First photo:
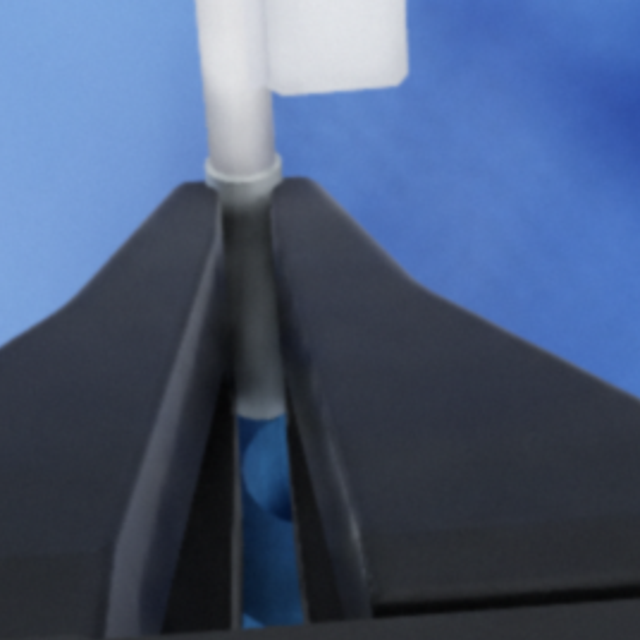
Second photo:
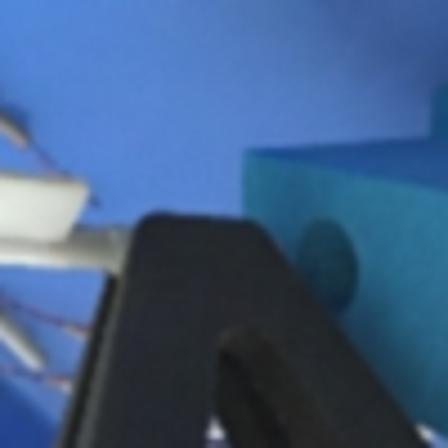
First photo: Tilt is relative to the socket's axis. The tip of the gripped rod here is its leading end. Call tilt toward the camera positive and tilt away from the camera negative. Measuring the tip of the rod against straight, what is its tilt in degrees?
+13°

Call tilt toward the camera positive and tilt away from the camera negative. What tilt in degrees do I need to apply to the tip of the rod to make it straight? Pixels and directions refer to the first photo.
-13°

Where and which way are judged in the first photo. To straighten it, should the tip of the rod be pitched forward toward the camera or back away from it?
The tip should be pitched back away from the camera.

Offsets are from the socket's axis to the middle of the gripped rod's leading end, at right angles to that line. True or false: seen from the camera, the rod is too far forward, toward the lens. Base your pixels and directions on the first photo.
False

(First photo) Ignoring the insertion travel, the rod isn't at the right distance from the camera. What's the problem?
It's too far from the camera.

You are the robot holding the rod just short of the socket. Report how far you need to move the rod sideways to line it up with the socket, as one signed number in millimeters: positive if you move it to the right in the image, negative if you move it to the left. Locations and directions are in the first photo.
+3.8 mm

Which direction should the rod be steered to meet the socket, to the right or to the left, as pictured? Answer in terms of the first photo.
It should be steered to the right.
